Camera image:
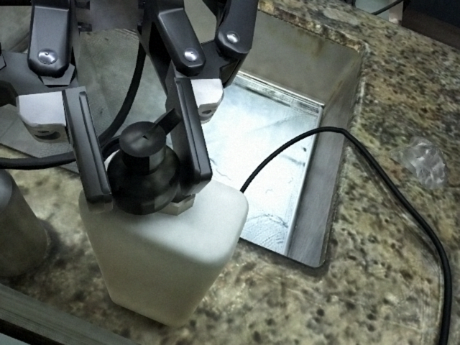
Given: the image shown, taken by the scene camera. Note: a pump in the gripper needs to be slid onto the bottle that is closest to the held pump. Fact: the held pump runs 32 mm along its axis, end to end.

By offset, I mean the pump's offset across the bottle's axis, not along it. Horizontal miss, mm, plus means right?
-10.3 mm
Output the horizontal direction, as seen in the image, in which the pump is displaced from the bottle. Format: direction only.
left
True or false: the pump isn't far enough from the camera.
True
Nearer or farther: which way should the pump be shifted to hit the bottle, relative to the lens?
Farther
